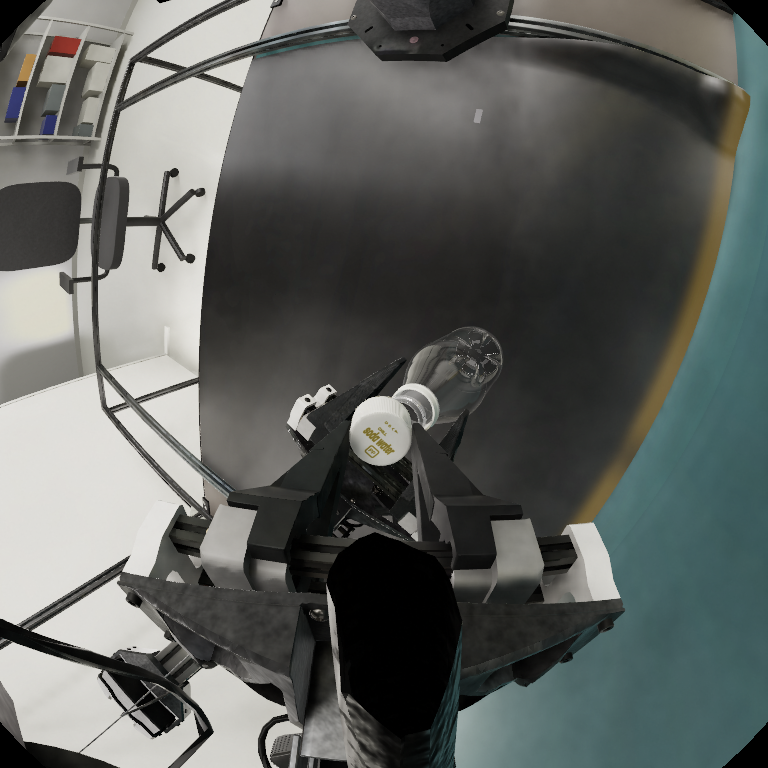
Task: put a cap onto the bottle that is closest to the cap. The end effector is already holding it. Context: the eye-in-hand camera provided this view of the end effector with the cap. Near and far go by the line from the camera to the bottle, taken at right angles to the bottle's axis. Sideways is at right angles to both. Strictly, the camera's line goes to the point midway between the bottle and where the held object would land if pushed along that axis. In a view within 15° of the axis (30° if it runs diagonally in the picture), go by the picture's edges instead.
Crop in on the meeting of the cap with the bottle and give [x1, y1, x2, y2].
[320, 350, 460, 490]
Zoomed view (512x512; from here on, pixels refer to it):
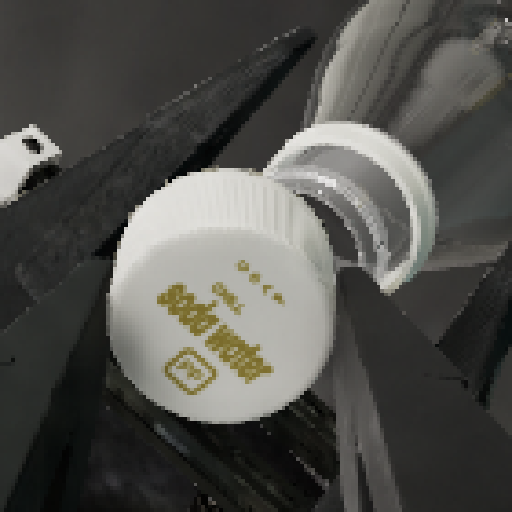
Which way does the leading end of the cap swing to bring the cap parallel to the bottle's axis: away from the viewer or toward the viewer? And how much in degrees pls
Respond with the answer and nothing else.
toward, 18°
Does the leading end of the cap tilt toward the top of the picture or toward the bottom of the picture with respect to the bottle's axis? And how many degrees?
up, 19°
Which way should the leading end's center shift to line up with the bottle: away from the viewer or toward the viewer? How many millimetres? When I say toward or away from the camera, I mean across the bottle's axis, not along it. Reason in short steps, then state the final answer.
Leading end at [225, 268], bottle at [296, 256]
Gap along the axis ≈ 24.8 mm
Pushed straight on, it lands at [298, 210]
Its miss has a component of 30.7 px toward the viewer
Scale that way ≈ 5.36 px/mm
Offset = 30.7 / 5.36 = 5.7 mm
Answer: away, 5.7 mm
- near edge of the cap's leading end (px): [299, 192]
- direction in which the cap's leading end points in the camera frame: [0.02, -0.33, 0.94]
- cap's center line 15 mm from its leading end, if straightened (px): [172, 309]
